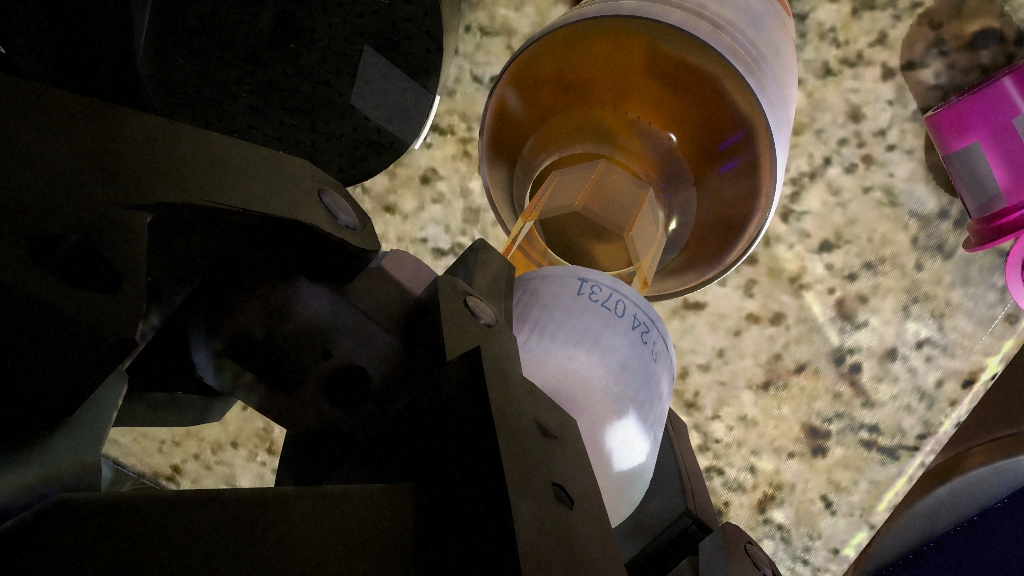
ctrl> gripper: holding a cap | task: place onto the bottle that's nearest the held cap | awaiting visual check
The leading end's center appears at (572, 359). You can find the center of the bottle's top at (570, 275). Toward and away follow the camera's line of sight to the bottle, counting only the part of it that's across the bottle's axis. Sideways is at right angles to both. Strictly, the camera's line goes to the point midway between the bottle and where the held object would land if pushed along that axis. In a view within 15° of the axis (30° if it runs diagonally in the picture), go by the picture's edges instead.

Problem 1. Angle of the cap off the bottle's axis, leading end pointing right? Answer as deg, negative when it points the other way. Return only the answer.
-1

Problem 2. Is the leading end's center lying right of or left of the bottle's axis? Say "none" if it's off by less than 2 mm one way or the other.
right

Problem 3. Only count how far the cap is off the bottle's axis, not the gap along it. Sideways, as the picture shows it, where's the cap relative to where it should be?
Too far right

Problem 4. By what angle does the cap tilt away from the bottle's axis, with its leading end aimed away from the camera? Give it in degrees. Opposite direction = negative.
-1

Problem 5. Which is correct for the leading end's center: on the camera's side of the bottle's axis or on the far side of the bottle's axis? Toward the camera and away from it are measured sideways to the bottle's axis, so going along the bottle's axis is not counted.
far side

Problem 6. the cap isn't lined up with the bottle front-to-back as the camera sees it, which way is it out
back, away from the camera

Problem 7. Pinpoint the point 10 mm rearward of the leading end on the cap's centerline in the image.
(557, 394)

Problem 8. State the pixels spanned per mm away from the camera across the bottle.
5.4

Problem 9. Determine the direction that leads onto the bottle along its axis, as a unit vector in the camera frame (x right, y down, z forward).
[0.27, -0.41, 0.87]

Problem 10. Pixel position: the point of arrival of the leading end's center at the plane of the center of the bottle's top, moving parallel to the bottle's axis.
(599, 301)
